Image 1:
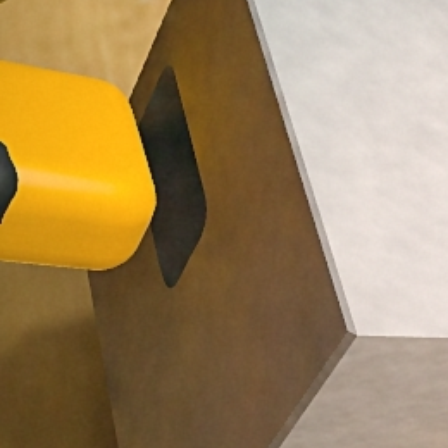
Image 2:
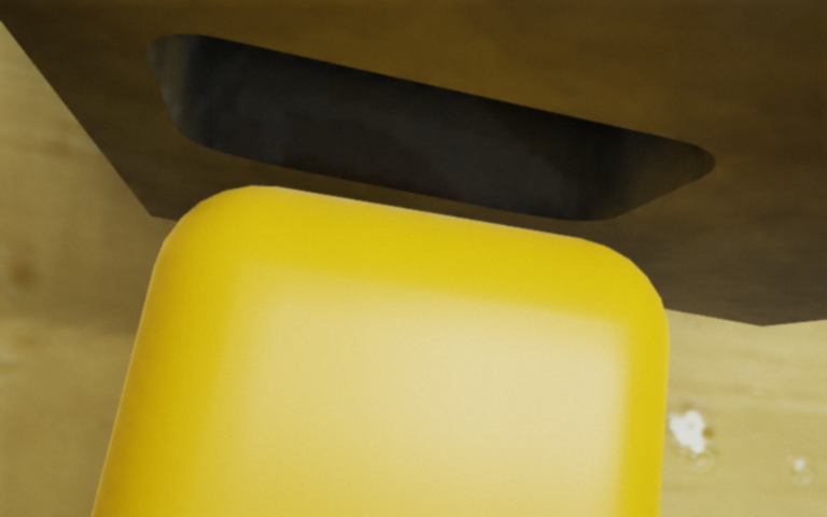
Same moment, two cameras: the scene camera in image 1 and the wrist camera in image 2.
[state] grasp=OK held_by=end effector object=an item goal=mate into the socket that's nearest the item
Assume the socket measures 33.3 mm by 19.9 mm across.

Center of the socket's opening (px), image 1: [168, 176]
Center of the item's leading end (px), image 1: [134, 178]
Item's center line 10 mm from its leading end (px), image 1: [67, 168]
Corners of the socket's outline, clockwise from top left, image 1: [169, 53], [210, 218], [167, 301], [132, 140]
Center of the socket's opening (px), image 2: [423, 151]
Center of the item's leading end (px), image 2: [423, 230]
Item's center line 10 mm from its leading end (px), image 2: [399, 384]
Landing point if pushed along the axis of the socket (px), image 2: [434, 154]
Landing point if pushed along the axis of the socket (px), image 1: [168, 181]
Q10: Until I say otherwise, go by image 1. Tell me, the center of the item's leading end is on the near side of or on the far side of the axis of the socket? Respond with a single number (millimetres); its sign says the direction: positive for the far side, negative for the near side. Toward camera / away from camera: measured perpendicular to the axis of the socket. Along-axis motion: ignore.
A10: -0.3
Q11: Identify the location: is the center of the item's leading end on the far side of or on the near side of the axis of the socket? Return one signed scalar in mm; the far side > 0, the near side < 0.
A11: -0.3
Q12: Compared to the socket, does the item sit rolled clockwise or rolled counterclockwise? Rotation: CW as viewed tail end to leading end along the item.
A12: Counterclockwise
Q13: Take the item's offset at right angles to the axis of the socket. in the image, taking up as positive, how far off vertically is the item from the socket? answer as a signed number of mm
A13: -0.8 mm
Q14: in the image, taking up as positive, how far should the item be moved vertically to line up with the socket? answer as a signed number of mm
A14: +0.8 mm
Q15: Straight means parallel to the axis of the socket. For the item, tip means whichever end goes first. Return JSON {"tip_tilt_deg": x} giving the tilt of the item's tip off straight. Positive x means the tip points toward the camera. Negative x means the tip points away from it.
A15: {"tip_tilt_deg": -2}
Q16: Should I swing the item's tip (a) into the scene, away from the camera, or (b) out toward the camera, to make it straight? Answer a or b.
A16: b
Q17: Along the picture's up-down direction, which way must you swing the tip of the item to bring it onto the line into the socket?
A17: Upward
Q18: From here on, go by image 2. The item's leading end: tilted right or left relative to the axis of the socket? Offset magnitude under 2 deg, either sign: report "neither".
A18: neither
